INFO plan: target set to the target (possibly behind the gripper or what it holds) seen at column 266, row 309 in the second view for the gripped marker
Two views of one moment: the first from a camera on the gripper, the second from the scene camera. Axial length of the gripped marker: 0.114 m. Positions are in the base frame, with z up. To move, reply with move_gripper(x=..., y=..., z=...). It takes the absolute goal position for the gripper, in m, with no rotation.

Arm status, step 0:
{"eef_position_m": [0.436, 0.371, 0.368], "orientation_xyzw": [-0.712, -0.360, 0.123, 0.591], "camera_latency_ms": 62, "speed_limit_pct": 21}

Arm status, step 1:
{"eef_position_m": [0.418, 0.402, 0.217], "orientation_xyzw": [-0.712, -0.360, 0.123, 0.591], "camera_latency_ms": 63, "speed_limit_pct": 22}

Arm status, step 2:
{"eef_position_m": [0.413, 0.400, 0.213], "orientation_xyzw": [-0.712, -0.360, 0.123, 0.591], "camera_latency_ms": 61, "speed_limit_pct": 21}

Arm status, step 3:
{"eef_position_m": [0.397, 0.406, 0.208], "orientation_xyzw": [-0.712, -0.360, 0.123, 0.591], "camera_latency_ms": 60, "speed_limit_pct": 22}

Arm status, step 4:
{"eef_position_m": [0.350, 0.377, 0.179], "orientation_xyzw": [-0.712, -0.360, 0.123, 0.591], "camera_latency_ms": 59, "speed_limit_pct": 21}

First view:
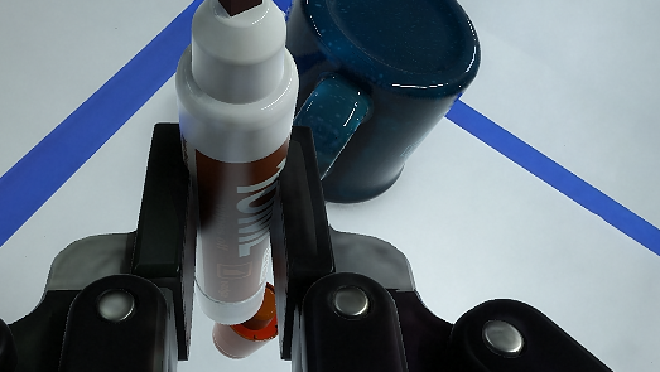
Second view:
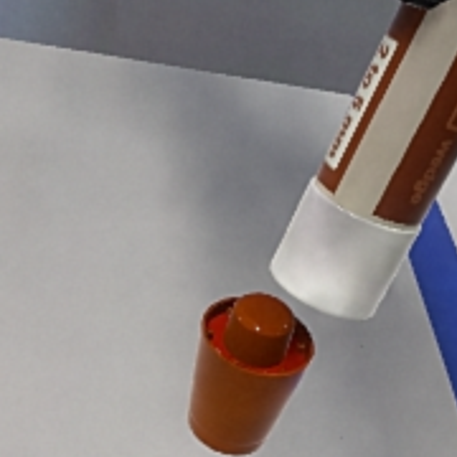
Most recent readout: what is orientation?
[-0.712, -0.360, 0.123, 0.591]

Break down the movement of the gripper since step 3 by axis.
[-0.047, -0.029, -0.029]
